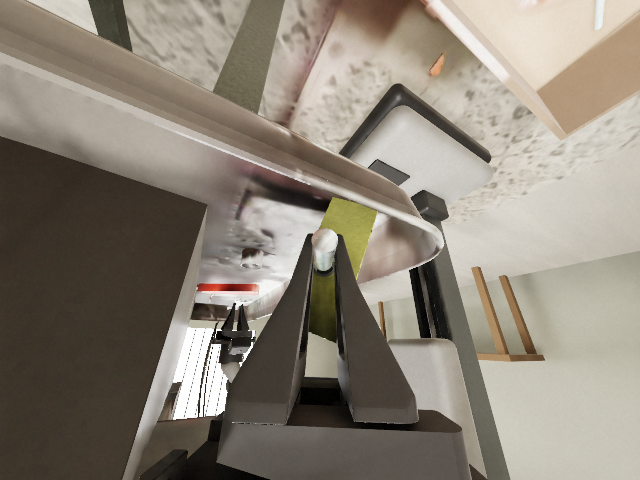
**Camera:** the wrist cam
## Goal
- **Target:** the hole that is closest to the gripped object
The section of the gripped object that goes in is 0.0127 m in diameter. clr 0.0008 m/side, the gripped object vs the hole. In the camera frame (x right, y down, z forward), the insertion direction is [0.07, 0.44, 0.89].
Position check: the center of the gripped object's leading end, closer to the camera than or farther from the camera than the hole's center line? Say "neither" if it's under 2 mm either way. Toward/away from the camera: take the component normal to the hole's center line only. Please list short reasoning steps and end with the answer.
Leading end at [323, 262], hole at [324, 264]
Gap along the axis ≈ 3.2 mm
Pushed straight in, it lands at [323, 264]
Its miss has a component of 0.1 px farther from the camera
Scale that way ≈ 1.35 px/mm
Offset = 0.1 / 1.35 = 0.1 mm
Answer: neither
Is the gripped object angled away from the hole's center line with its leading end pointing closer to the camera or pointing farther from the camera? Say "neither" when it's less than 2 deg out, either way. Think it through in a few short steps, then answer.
If it were straight, the gripped object would be seen about 21° from end-on
It's seen about 17° from end-on
Its tail end leans 21 - 17 = 4° closer to the camera, so its leading end points farther from the camera
Answer: farther
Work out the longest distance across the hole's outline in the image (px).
20
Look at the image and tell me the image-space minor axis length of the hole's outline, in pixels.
19
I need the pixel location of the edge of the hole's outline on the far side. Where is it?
[322, 255]
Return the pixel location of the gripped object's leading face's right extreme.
[331, 261]
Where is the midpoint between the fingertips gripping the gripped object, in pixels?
[324, 237]
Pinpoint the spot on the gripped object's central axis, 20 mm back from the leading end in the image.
[323, 253]
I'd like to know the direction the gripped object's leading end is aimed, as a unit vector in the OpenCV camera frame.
[0.00, 0.39, 0.92]
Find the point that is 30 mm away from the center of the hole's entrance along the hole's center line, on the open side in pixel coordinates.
[320, 246]
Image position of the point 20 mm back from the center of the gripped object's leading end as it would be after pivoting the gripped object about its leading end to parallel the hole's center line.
[321, 251]
